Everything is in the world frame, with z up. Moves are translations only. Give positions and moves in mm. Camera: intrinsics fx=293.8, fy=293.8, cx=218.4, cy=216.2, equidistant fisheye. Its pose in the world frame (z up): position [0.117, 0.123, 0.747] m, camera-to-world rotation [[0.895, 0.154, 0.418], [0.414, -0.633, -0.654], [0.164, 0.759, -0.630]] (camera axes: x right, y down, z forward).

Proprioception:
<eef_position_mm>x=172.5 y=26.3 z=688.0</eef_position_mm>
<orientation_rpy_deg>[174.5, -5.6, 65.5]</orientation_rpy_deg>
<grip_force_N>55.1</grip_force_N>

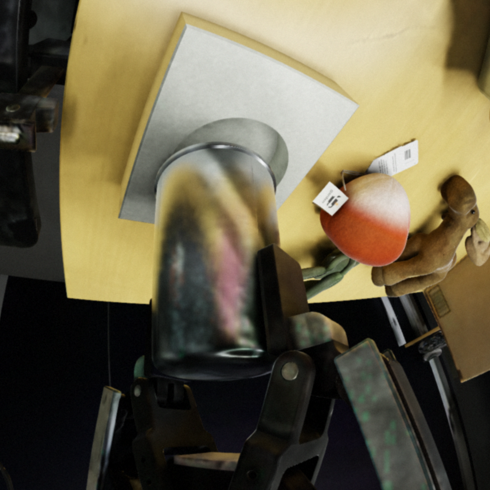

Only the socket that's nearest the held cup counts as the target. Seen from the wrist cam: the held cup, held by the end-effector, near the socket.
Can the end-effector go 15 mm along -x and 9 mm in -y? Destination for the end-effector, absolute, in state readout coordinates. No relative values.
x=157.5 y=17.3 z=688.0
